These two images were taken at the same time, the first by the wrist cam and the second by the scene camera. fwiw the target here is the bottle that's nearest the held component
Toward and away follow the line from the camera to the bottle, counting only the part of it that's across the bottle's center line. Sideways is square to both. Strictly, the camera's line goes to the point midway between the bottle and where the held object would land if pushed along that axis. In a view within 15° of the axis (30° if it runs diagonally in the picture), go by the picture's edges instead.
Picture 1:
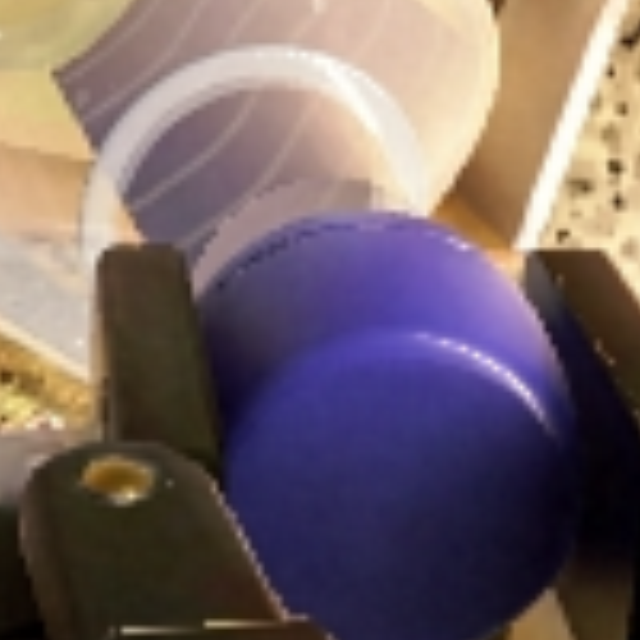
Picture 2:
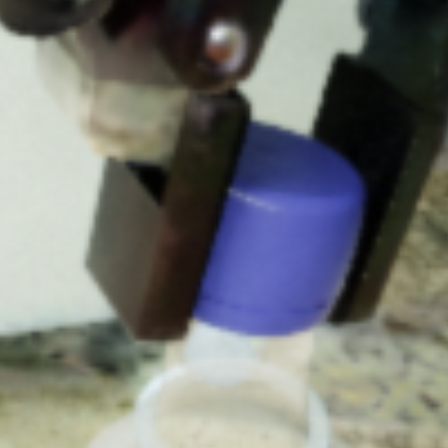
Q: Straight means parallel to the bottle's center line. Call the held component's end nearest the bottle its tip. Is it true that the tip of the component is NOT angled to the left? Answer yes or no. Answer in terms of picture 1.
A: yes
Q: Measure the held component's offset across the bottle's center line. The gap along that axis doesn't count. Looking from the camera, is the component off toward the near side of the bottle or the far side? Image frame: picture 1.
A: Far side
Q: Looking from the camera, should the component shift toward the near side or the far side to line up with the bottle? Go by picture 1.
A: Near side
